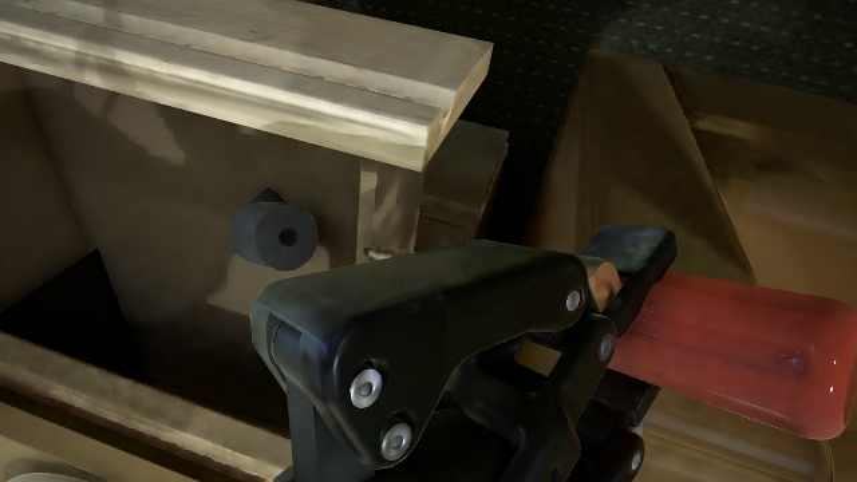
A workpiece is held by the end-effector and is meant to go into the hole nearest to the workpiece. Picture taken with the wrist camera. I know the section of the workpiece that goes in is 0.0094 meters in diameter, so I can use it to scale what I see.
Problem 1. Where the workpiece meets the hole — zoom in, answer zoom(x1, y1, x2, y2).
zoom(230, 120, 450, 340)
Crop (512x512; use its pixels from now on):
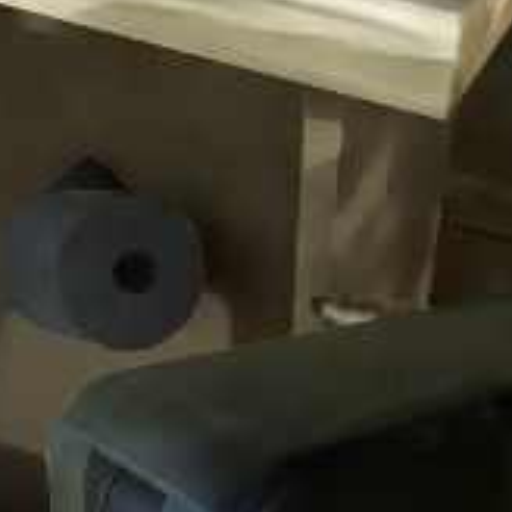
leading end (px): (311, 302)
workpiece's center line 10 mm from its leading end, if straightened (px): (339, 306)
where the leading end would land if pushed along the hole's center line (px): (115, 269)
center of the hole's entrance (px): (134, 272)
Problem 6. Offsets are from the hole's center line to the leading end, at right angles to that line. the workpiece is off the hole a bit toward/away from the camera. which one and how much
toward, 5.7 mm
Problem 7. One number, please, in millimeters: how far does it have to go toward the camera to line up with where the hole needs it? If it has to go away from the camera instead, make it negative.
-5.7 mm
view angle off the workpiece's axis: 35°
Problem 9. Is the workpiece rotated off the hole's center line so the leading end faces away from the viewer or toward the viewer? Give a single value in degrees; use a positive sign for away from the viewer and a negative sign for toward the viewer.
0
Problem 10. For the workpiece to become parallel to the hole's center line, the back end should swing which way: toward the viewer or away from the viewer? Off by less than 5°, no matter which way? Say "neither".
neither
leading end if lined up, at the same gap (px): (332, 306)
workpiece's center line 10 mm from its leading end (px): (338, 309)
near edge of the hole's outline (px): (113, 269)
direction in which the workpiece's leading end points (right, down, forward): [-0.66, -0.13, 0.74]
